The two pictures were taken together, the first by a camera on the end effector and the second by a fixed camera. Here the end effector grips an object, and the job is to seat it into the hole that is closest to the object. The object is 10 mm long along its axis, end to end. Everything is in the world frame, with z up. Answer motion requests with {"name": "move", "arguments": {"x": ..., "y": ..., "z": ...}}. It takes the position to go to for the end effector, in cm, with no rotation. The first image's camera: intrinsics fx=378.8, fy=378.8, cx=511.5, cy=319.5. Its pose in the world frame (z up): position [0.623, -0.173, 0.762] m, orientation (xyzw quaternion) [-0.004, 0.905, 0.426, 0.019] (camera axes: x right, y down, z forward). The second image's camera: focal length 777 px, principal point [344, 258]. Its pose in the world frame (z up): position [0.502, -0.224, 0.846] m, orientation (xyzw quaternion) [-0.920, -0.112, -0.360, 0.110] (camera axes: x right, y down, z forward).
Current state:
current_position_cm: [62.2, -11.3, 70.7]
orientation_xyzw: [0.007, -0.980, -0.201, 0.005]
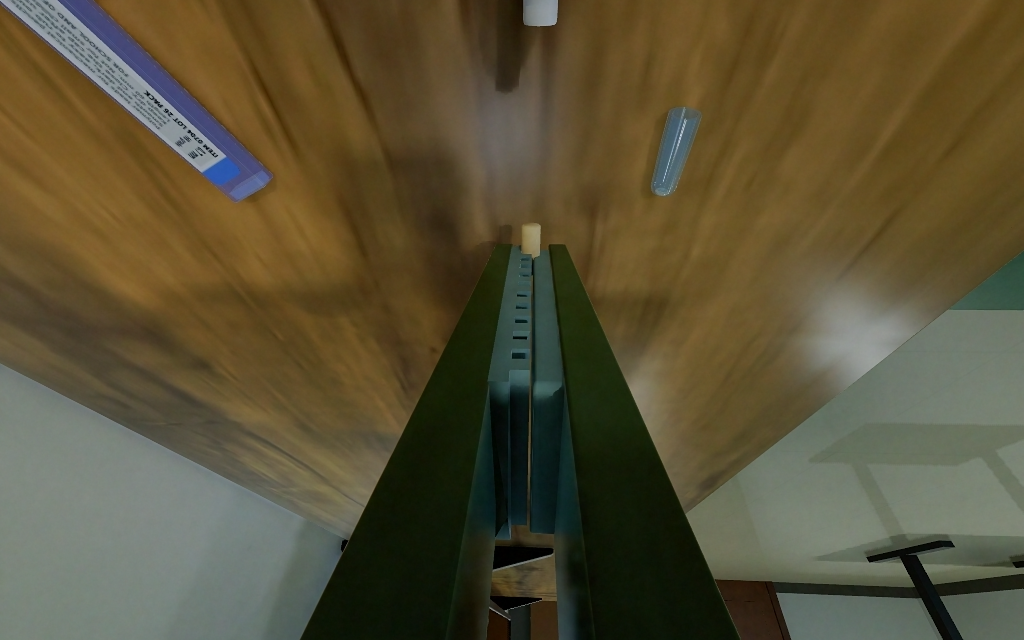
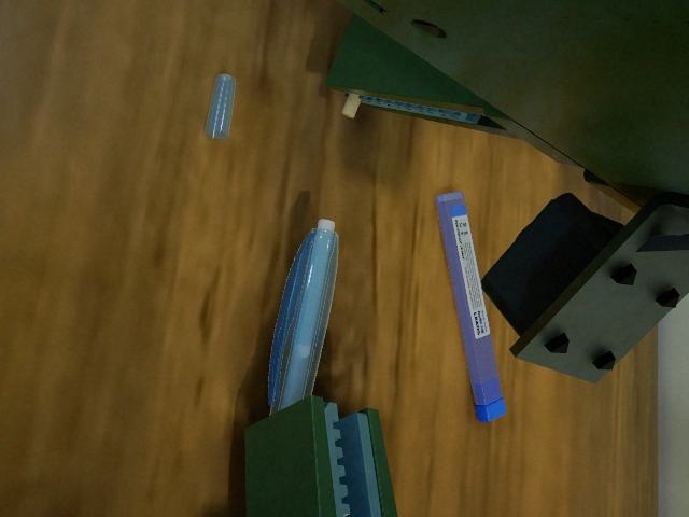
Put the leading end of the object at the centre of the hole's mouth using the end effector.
{"name": "move", "arguments": {"x": 62.2, "y": -14.3, "z": 70.5}}

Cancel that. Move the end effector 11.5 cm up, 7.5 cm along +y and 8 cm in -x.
{"name": "move", "arguments": {"x": 54.2, "y": -3.8, "z": 82.2}}

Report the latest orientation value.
[0.007, -0.980, -0.201, 0.005]
